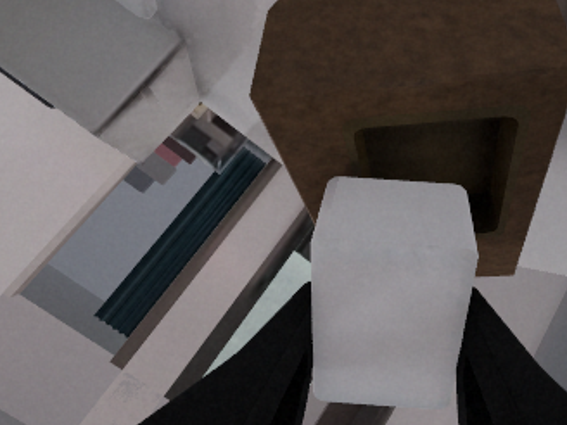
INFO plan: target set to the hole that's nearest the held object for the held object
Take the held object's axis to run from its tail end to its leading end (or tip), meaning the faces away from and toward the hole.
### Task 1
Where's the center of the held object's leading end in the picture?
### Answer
(388, 262)
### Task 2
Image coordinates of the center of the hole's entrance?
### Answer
(433, 190)
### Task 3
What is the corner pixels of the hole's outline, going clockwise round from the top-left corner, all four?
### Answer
(345, 129), (520, 115), (496, 233), (377, 240)
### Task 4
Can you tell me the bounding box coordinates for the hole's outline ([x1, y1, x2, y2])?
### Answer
[345, 115, 520, 240]
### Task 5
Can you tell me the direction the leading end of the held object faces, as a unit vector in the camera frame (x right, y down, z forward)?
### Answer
[0.09, -0.49, 0.87]
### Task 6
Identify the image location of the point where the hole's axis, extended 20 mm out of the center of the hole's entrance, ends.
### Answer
(440, 265)
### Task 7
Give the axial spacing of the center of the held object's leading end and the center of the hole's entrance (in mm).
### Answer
14.3 mm
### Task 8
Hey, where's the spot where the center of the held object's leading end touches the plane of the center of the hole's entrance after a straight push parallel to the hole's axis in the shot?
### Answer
(387, 213)
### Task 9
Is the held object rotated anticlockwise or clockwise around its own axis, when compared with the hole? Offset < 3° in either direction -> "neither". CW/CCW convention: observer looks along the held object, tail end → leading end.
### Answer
clockwise
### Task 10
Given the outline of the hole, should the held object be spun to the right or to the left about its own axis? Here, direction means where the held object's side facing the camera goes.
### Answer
left
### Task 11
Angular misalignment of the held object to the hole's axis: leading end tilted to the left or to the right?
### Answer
right
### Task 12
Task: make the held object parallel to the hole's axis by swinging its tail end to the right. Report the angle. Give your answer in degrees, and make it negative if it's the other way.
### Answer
2
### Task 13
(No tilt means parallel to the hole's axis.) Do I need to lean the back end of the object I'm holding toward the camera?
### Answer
No.
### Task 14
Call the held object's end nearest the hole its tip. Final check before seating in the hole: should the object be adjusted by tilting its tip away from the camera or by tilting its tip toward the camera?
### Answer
It should be adjusted by tilting its tip 24° toward the camera.
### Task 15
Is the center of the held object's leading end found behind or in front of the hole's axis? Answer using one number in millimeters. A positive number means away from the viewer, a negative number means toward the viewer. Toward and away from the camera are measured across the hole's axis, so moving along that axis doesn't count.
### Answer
11.1
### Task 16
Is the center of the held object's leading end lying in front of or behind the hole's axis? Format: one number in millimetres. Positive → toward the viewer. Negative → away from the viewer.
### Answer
-11.1
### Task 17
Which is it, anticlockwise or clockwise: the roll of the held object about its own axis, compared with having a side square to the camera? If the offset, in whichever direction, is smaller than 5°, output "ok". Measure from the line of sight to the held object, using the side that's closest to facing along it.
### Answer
ok
